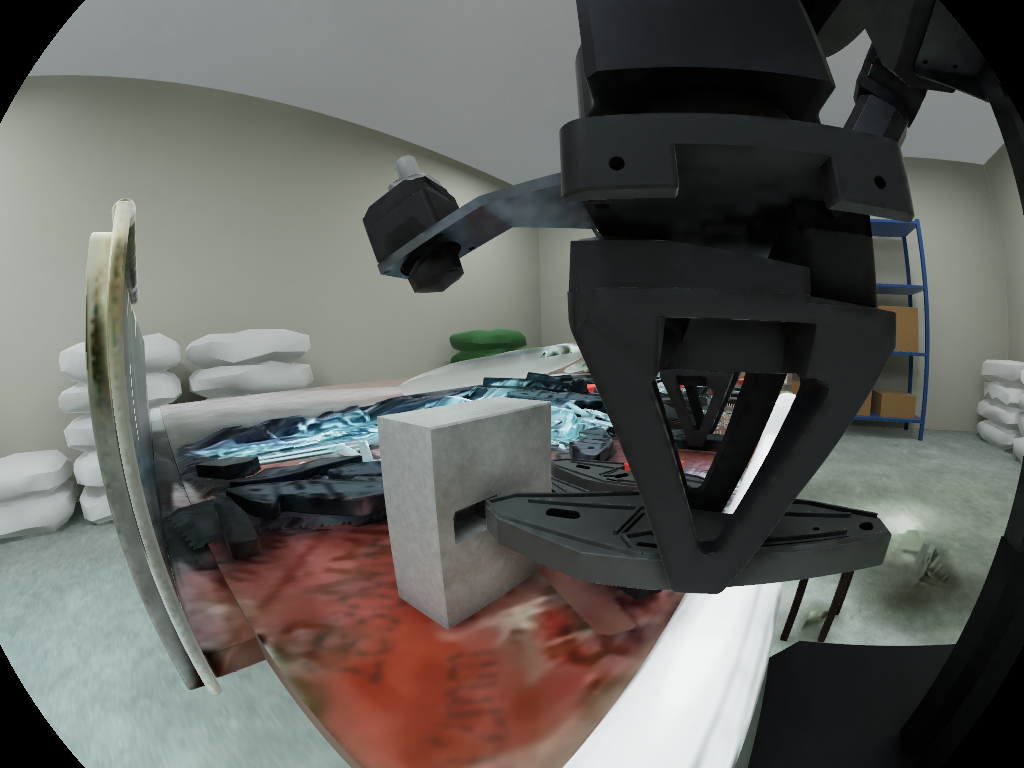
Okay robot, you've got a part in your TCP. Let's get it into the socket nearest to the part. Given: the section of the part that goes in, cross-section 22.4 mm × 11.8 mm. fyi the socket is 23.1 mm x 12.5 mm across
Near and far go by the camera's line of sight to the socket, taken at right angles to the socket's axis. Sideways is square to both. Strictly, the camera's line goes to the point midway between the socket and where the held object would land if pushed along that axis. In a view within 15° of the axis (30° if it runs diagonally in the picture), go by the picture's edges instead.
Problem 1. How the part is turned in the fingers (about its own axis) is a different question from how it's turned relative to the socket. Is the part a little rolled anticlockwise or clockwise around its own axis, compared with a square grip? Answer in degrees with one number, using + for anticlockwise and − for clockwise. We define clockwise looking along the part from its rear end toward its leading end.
+1
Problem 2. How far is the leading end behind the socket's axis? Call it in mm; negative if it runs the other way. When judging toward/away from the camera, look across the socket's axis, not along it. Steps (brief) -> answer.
Leading end at [486, 513], socket at [477, 518]
Gap along the axis ≈ 2.9 mm
Pushed straight in, it lands at [480, 511]
Its miss has a component of 0.7 px away from the viewer
Scale that way ≈ 1.78 px/mm
Offset = 0.7 / 1.78 = 0.4 mm
Final answer: +0.4
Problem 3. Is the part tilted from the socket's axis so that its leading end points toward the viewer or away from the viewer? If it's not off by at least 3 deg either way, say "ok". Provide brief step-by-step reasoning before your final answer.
If it were straight, the part would be seen about 50° from end-on
It's seen about 63° from end-on
Its rear end leans 63 - 50 = 13° away from the viewer, so its leading end points toward the viewer
Final answer: Toward
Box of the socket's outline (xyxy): [452, 493, 499, 544]
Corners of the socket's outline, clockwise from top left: [452, 512], [498, 493], [499, 523], [455, 544]
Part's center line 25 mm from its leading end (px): [552, 523]
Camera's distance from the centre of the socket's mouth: 14.7 cm
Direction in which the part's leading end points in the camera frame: [-0.91, 0.00, 0.42]
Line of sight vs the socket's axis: 50 deg
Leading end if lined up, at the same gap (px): [483, 520]
